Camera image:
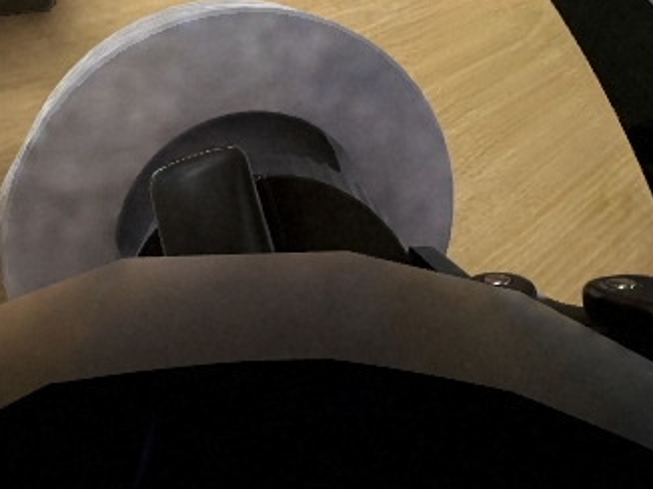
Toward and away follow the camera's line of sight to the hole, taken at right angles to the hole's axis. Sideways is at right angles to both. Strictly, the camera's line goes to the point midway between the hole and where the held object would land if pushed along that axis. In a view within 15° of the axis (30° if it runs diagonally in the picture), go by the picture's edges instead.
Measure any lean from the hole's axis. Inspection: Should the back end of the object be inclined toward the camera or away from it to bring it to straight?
The back end should be inclined 13° away from the camera.

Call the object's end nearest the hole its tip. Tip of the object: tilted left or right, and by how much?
Right by 10°

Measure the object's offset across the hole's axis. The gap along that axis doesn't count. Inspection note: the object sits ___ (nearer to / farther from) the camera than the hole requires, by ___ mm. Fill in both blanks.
Farther from, 9.5 mm
